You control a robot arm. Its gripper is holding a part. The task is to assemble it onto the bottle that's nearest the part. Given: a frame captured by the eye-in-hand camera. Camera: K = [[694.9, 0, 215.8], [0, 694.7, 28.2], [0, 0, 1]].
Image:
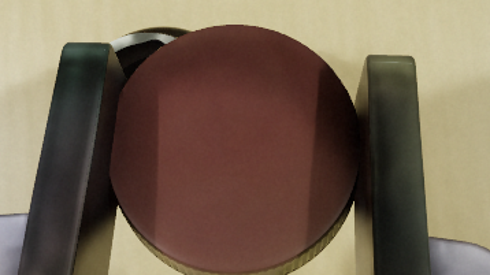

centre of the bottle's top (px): [144, 108]
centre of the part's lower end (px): [235, 156]
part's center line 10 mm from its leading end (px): [232, 139]
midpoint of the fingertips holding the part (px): [236, 69]
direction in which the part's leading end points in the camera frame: [0.07, 0.42, 0.90]
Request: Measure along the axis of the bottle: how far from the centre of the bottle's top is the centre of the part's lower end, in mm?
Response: Can't tell exactly when looking along the axis: about 31 to 48 mm. A side view would help.
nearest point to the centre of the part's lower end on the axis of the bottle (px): [108, 90]
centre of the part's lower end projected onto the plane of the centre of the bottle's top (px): [244, 159]
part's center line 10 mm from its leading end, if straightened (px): [231, 154]
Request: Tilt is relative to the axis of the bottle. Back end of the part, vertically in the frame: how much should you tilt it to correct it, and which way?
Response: 14°, down
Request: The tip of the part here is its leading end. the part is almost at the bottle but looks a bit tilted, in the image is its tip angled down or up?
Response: its tip is angled down.
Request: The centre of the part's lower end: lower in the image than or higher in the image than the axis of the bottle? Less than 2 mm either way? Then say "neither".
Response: lower
